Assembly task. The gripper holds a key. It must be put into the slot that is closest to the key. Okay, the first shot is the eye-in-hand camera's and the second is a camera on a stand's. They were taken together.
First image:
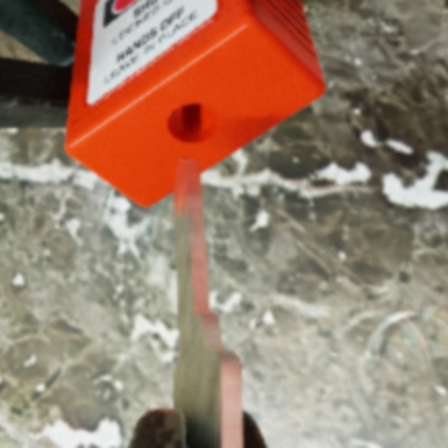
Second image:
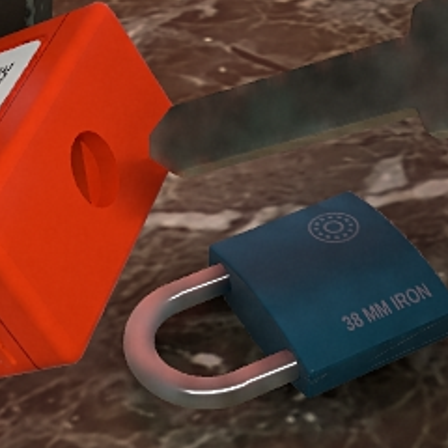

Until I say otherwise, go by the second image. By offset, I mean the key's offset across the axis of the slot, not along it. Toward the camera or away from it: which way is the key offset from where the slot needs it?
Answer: Toward
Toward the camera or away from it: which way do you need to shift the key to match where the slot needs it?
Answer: Away
